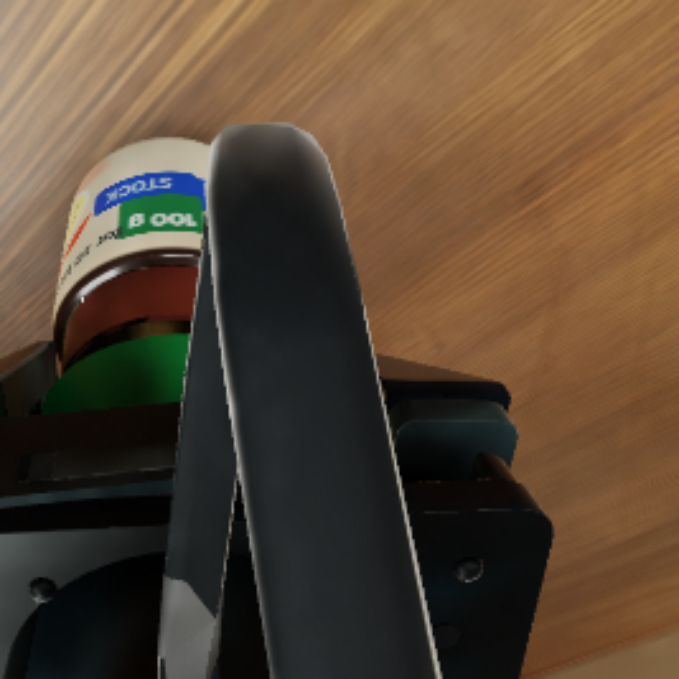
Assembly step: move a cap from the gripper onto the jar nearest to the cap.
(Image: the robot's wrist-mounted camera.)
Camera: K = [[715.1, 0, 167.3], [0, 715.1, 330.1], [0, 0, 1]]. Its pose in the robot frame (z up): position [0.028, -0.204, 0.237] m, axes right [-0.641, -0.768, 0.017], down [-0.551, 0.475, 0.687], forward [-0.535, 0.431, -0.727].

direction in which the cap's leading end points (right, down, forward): [-0.02, -0.72, 0.69]
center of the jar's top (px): x=172, y=398

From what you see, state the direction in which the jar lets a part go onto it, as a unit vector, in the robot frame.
[0.00, 0.00, -1.00]
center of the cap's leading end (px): x=176, y=425

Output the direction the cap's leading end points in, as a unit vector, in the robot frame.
[0.04, -0.03, -1.00]
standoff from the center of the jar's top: 9.5 mm
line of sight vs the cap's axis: 54°

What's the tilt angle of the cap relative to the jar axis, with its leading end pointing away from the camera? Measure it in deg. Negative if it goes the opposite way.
-3
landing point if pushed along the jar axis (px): x=175, y=396

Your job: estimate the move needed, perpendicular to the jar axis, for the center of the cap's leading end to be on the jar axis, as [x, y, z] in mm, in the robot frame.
[0.1, 1.0, 0.0]
